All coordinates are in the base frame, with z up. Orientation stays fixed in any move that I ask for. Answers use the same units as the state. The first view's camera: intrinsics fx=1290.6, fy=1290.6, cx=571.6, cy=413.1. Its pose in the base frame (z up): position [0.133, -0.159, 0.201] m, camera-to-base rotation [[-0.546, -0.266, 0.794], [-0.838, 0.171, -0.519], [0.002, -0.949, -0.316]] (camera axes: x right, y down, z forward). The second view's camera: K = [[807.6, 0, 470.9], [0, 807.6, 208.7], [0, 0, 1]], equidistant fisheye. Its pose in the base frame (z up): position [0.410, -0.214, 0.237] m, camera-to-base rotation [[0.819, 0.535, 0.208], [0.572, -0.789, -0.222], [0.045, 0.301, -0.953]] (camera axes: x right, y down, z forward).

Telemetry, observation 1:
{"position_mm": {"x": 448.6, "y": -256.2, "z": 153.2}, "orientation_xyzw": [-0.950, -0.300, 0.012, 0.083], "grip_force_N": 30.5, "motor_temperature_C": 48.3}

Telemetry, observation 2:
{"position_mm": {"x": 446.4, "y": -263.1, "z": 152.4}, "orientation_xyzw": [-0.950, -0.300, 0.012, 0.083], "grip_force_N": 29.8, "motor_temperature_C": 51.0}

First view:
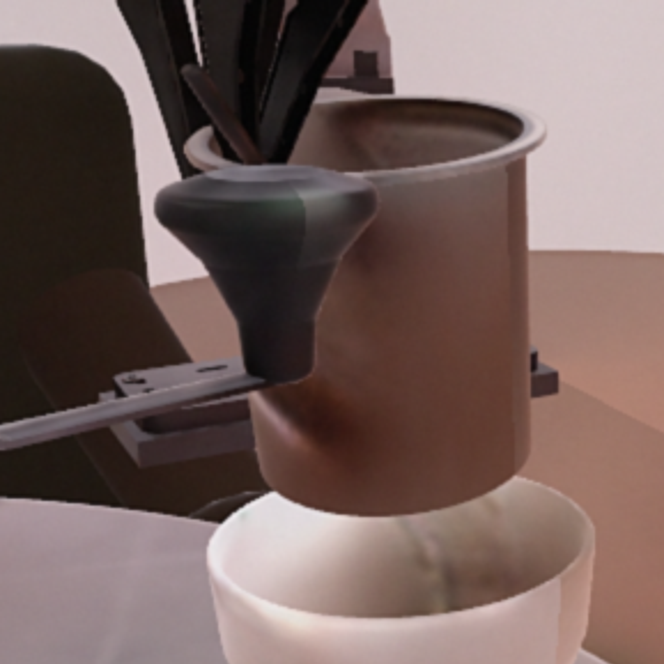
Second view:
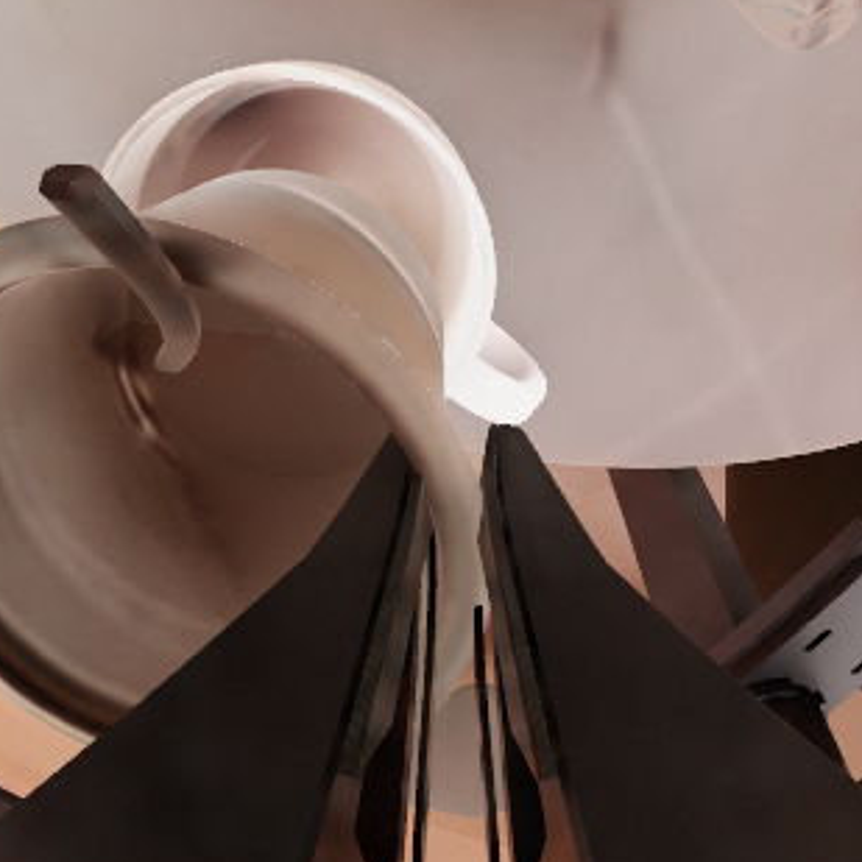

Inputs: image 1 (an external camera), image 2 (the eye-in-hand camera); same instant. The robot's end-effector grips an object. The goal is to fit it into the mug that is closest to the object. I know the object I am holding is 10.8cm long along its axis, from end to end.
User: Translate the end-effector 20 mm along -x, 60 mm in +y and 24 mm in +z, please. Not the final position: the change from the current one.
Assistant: {"x": -20.0, "y": 60.0, "z": 24.0}
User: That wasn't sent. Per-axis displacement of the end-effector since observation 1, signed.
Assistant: {"x": -2.2, "y": -6.9, "z": -0.8}
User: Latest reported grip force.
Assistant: 29.8 N
